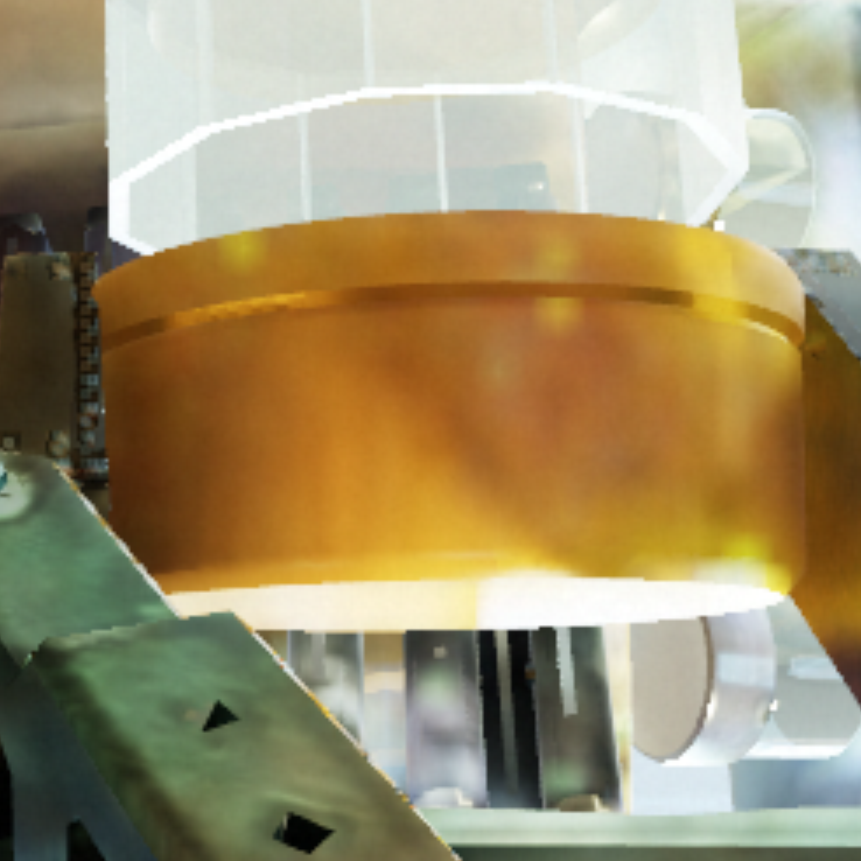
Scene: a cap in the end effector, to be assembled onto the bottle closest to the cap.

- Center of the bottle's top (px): [415, 206]
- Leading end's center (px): [425, 300]
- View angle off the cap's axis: 77 degrees
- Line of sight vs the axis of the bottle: 71 degrees

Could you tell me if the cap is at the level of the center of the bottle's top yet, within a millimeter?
No
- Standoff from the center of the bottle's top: 7 mm
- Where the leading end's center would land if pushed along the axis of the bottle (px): [420, 219]
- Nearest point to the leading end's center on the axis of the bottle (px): [420, 288]

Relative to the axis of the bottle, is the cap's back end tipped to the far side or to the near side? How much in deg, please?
3 degrees to the far side

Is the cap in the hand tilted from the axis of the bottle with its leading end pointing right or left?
Right

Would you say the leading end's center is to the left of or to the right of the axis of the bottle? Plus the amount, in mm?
0 mm

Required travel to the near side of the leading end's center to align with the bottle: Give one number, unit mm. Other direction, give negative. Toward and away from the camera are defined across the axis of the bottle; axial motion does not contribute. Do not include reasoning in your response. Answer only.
3

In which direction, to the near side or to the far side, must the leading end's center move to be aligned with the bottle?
Near side
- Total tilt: 4 degrees
